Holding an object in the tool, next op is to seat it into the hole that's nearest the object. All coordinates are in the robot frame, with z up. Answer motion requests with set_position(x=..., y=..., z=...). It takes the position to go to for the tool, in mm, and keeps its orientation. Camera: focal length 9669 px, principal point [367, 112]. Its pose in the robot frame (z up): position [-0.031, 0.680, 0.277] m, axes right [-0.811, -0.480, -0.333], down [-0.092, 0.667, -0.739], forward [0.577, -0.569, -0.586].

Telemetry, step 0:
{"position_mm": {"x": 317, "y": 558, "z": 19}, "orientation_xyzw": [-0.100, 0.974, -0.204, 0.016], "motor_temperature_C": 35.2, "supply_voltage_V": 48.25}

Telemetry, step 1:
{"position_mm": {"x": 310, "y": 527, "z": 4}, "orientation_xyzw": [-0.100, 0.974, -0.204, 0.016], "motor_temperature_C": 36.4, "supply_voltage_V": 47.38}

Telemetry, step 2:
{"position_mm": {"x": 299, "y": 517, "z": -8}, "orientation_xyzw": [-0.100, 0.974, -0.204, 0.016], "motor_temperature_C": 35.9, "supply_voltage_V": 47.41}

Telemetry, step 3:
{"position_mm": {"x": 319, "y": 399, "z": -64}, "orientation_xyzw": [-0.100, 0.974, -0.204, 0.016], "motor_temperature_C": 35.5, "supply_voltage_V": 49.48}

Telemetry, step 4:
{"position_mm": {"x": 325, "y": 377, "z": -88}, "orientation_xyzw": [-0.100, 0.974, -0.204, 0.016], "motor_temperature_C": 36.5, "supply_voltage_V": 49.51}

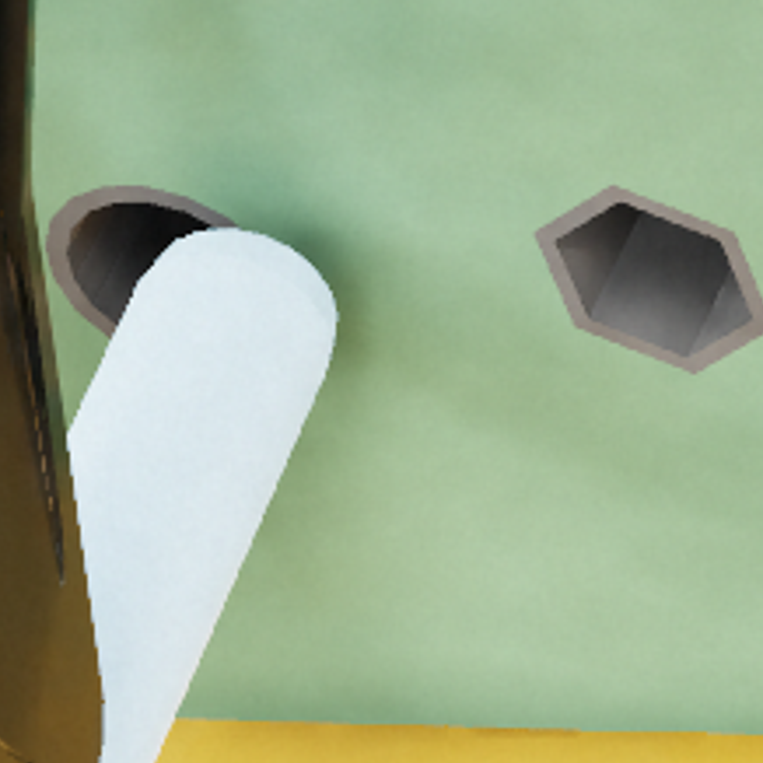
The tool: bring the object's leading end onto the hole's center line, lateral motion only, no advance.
set_position(x=334, y=378, z=-91)
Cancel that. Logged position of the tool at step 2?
{"x": 299, "y": 517, "z": -8}
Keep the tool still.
set_position(x=325, y=377, z=-88)
